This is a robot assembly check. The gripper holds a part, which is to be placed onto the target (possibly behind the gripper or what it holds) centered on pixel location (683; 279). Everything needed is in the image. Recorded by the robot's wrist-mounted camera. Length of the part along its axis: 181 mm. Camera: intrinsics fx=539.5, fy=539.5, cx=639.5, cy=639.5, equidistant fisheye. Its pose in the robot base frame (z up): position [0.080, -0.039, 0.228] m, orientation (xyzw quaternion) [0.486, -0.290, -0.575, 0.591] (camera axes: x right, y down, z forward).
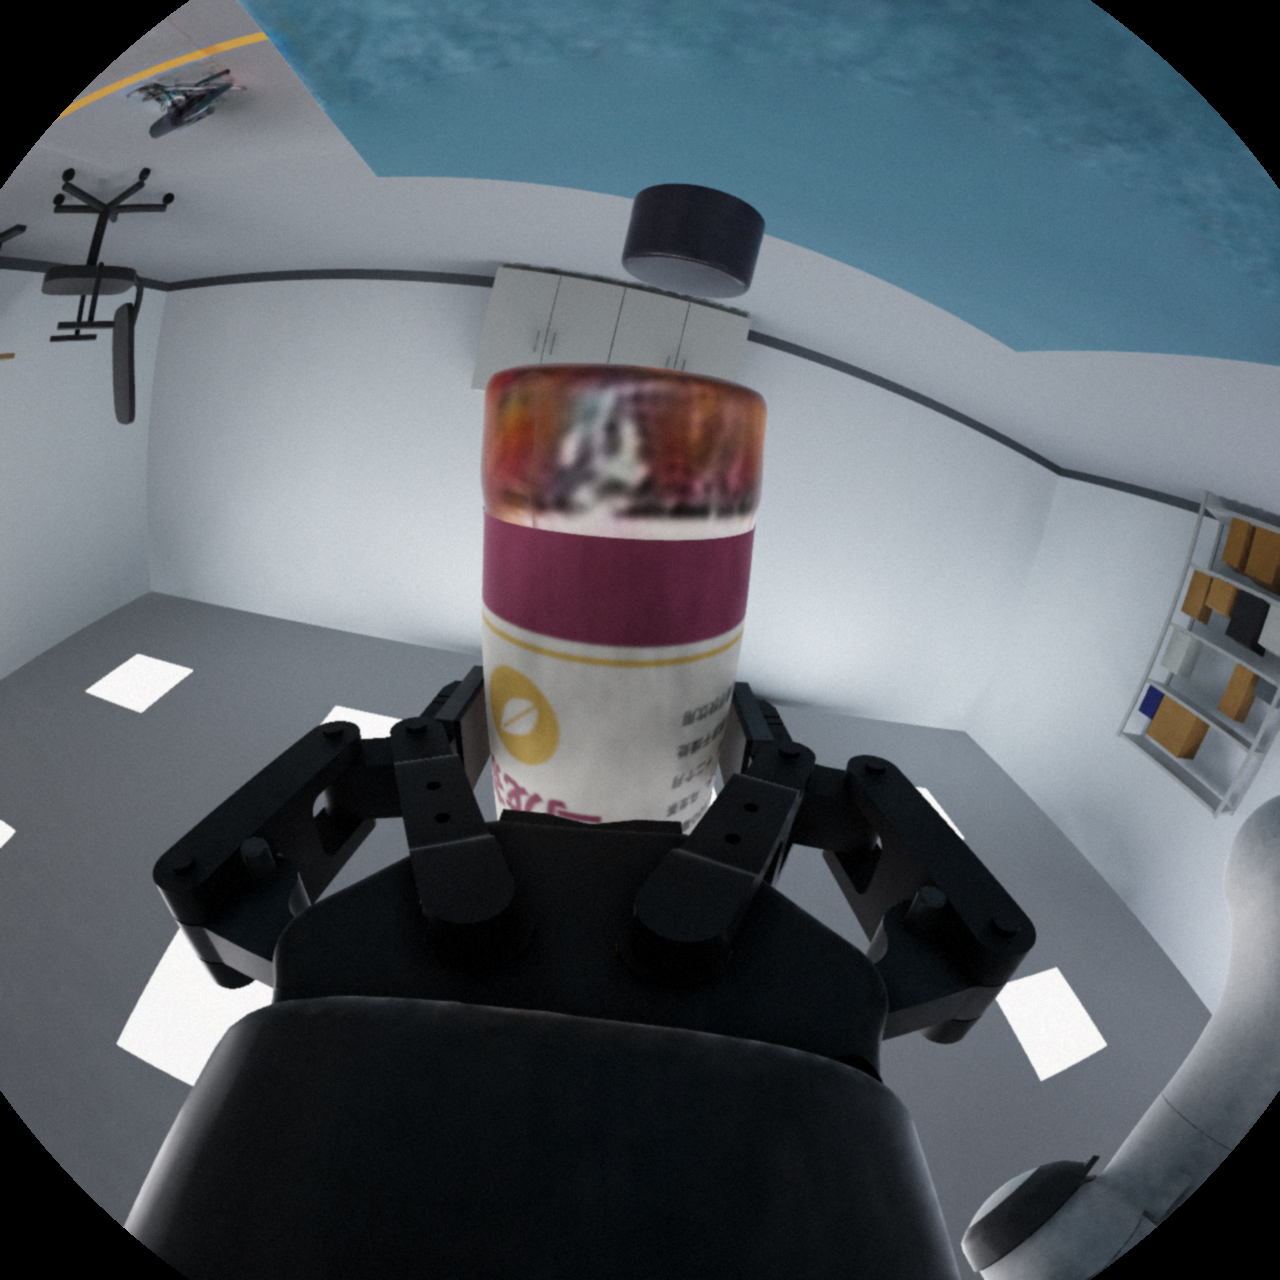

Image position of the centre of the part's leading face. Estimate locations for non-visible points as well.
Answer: (627, 373)
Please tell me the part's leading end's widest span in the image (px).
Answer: 262
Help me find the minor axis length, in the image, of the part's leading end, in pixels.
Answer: 22
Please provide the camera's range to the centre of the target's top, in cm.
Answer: 13.3 cm
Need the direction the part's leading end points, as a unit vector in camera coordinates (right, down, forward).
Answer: [0.08, -0.91, -0.40]
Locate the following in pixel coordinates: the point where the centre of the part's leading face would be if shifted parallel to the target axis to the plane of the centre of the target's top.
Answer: (652, 270)
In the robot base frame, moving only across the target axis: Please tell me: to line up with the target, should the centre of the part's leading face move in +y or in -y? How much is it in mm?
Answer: 7.7 mm -y
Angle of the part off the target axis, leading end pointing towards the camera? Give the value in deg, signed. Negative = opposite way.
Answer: +2
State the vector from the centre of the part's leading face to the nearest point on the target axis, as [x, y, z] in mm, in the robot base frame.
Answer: [-0.6, -7.7, 0.0]
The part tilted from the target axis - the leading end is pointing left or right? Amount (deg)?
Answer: 8 degrees left
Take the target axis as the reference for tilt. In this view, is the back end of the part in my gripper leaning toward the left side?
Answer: No
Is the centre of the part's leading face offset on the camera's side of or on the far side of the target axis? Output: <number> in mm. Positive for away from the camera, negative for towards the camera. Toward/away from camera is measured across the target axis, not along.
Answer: -1.8
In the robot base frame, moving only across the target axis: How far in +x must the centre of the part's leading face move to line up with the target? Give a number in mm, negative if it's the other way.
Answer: -0.6
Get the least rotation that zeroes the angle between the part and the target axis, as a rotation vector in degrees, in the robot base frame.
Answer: [-8, 1, 0]
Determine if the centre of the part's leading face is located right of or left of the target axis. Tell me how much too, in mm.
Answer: 7.5 mm left
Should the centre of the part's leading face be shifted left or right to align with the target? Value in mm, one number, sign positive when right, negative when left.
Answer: +7.5
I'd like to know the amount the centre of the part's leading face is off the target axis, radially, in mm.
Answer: 7.7
